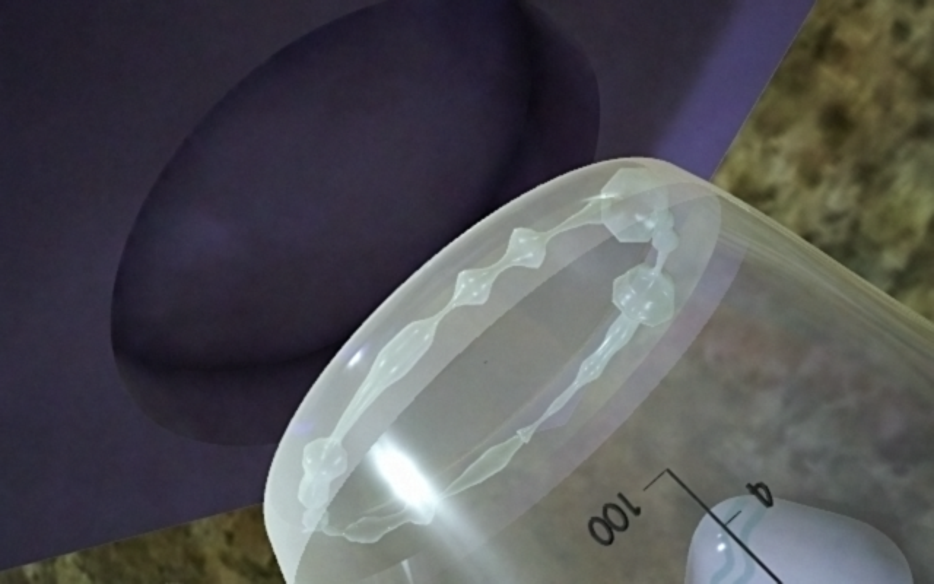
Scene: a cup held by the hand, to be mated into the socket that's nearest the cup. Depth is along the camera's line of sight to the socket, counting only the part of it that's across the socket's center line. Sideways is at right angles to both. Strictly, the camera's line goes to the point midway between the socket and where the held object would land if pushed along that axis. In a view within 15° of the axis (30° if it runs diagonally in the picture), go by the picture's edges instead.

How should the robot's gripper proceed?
Tilt the cup's back end 9.3 degrees to the near side, pivoting on its leading end. Move the cup 4.7 mm to the near side. Then slide it straight in.
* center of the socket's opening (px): [381, 245]
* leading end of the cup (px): [477, 350]
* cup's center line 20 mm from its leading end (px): [583, 468]
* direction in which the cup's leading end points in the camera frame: [-0.63, -0.68, 0.39]
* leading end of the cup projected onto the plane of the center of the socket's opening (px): [397, 259]
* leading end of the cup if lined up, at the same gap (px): [462, 338]
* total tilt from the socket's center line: 9.3 degrees
